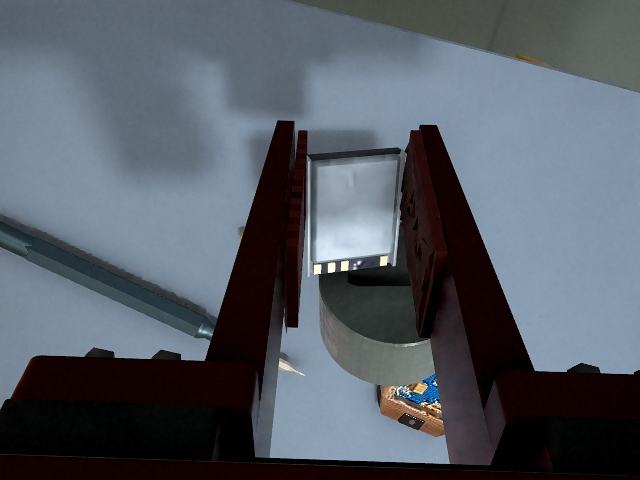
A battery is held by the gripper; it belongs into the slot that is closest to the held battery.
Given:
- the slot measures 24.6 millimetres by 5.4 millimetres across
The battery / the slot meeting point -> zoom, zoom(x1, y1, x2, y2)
zoom(180, 90, 520, 430)
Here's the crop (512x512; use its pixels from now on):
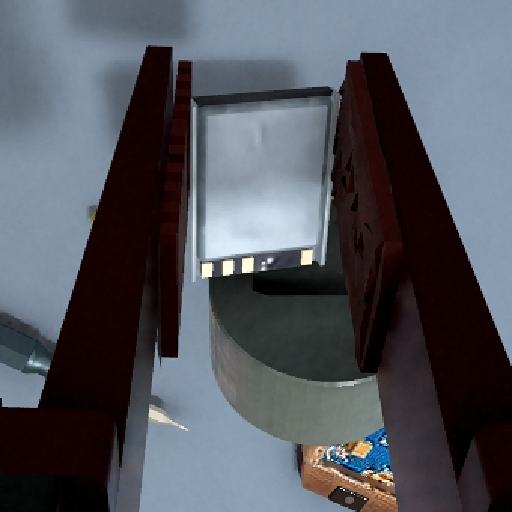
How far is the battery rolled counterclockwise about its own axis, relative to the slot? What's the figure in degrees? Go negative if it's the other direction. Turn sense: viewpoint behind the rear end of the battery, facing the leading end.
15.4
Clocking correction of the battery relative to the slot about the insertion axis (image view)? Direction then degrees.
CW 15.4 deg
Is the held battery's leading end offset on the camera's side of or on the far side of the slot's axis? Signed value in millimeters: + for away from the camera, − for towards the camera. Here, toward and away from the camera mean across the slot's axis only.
-3.2
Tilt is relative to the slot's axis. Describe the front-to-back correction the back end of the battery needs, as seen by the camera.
Leaning toward the camera
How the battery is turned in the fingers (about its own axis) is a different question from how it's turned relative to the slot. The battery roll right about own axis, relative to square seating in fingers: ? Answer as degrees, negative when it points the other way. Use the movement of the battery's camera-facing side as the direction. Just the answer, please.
16.3
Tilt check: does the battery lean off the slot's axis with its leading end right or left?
Right
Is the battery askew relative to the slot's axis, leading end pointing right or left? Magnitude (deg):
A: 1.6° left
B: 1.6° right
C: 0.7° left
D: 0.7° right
B
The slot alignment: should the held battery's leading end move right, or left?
Right
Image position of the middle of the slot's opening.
(323, 282)
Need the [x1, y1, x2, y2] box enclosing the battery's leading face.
[186, 257, 325, 284]
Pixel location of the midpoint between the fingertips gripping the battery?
(262, 116)
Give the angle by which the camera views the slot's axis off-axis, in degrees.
36.2°
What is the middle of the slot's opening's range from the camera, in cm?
15.5 cm
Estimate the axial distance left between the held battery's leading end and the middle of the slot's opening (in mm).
5.9 mm
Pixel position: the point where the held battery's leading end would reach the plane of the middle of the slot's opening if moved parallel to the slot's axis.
(255, 290)
